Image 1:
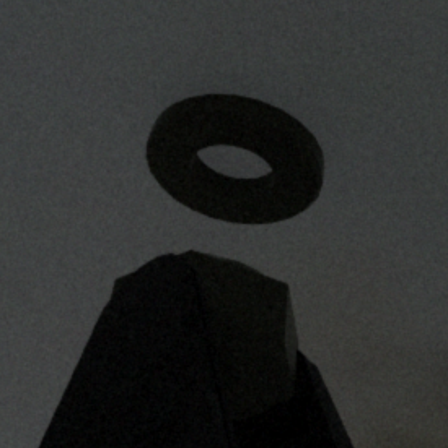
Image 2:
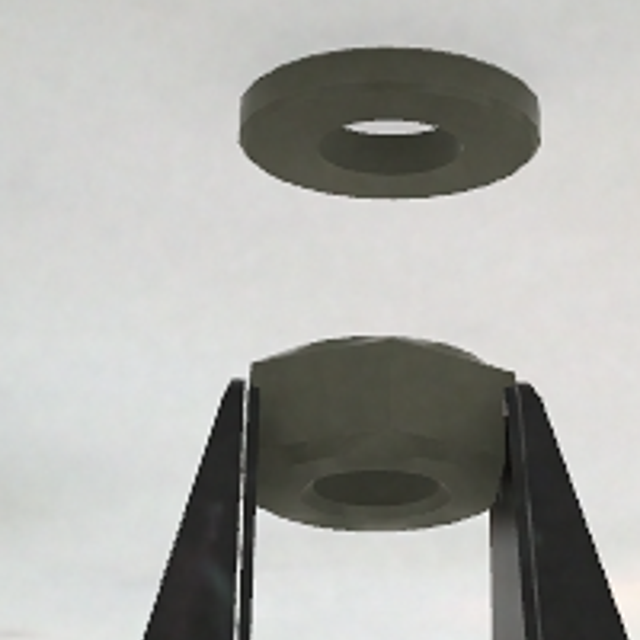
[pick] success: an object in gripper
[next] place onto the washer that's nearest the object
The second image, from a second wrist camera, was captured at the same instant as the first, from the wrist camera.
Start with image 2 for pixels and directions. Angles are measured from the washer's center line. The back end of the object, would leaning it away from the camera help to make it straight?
Yes

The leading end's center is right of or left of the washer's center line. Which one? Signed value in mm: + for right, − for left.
-0.6

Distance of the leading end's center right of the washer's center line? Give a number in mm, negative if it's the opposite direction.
-0.6

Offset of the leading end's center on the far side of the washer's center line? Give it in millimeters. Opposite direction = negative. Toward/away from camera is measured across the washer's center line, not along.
-1.6

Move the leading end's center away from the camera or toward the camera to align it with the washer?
away
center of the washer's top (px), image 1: x=231, y=173
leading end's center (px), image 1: x=209, y=301
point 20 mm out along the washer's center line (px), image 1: x=186, y=376
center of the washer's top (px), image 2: x=389, y=148
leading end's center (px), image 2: x=377, y=380
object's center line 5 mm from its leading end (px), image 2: x=376, y=468
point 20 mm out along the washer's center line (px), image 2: x=387, y=490
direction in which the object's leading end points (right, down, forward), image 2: [-0.01, -0.88, 0.47]
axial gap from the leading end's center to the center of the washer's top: 14.3 mm
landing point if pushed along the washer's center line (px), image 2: x=379, y=138
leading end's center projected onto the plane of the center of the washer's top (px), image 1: x=238, y=164

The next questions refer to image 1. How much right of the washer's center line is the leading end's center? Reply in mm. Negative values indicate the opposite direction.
0.5
